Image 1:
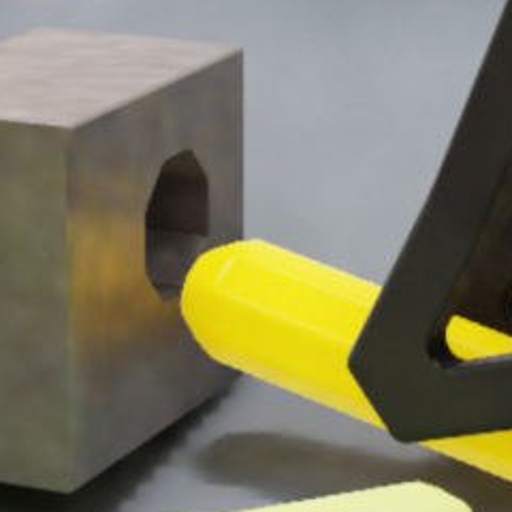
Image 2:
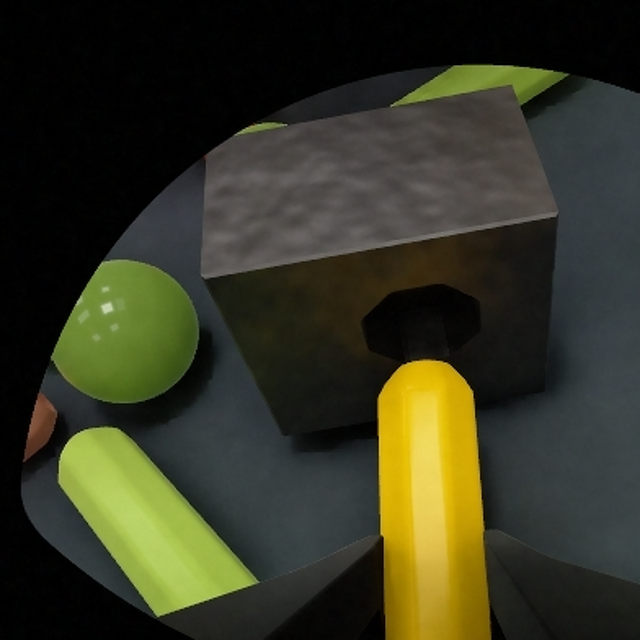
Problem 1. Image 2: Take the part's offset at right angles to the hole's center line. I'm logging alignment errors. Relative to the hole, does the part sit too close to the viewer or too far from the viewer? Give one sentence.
It sits too far from the viewer.
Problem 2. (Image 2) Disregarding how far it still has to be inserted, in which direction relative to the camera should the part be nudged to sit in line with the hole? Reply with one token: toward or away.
toward
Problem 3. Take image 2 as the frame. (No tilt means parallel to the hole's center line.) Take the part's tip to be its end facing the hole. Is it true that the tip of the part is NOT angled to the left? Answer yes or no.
yes
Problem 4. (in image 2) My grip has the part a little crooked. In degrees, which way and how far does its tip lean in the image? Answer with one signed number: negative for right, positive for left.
-7°
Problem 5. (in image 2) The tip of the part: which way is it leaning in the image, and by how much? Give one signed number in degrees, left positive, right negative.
-7°
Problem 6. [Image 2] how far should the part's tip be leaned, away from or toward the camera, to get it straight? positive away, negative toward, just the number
+11°
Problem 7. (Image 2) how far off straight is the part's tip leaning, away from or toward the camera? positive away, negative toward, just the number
-11°
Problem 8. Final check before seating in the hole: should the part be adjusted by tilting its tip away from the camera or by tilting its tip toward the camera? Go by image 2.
It should be adjusted by tilting its tip 11° away from the camera.
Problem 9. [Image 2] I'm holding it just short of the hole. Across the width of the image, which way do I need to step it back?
To the right.
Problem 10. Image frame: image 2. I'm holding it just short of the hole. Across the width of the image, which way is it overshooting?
To the left.
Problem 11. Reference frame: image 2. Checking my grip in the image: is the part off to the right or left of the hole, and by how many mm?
Left, 1.0 mm
